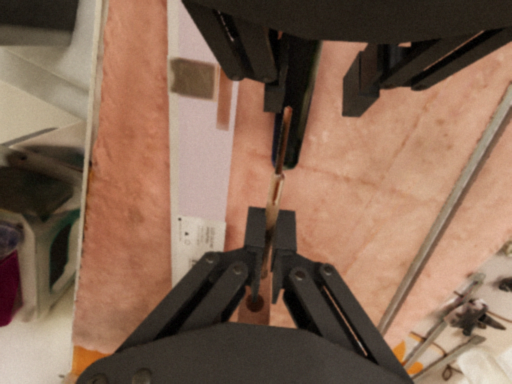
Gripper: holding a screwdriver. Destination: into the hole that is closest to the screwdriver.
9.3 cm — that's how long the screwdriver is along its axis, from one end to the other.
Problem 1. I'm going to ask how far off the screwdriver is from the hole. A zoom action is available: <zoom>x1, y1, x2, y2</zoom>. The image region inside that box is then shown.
<zoom>200, 230, 310, 340</zoom>
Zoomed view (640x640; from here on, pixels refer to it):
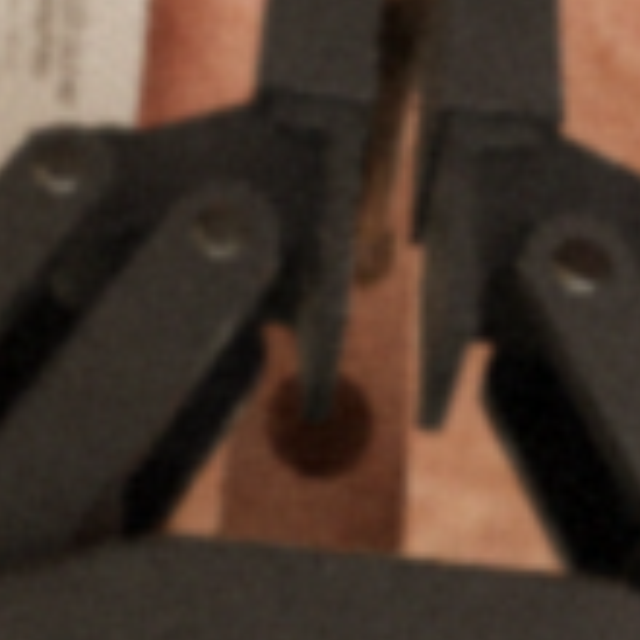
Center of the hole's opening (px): [319, 421]
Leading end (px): [355, 252]
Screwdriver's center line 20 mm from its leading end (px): [377, 128]
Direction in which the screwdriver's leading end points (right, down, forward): [-0.08, 0.72, 0.69]
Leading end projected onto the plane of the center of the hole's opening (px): [329, 392]
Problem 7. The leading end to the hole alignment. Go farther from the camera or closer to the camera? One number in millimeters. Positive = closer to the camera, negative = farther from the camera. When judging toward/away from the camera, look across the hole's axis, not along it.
3
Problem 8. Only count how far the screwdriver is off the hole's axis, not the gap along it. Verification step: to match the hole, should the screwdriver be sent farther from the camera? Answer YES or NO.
NO
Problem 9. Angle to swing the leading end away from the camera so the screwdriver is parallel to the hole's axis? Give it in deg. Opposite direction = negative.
0.1
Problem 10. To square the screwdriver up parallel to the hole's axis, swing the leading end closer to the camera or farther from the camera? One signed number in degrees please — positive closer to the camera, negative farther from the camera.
-0.1
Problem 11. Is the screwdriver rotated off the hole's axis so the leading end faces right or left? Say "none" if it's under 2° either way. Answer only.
none
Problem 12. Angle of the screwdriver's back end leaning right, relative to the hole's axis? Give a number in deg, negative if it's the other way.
-0.1
